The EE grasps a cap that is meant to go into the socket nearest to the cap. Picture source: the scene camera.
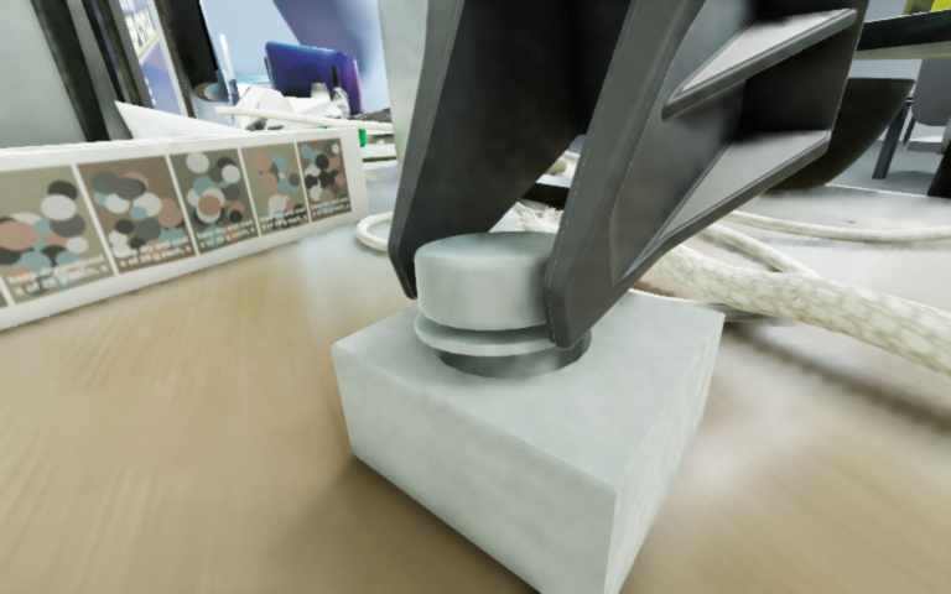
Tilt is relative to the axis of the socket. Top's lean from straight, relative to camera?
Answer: 7° away from the camera.
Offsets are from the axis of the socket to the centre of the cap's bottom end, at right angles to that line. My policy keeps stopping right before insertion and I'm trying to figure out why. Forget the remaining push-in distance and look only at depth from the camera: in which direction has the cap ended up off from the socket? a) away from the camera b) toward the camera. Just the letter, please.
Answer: b
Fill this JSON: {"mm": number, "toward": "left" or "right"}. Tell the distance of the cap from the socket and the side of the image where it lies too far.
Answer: {"mm": 1.7, "toward": "left"}
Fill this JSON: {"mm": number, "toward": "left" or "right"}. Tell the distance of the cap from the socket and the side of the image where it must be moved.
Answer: {"mm": 1.7, "toward": "right"}
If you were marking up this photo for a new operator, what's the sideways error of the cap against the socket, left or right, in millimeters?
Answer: Left, 1.7 mm
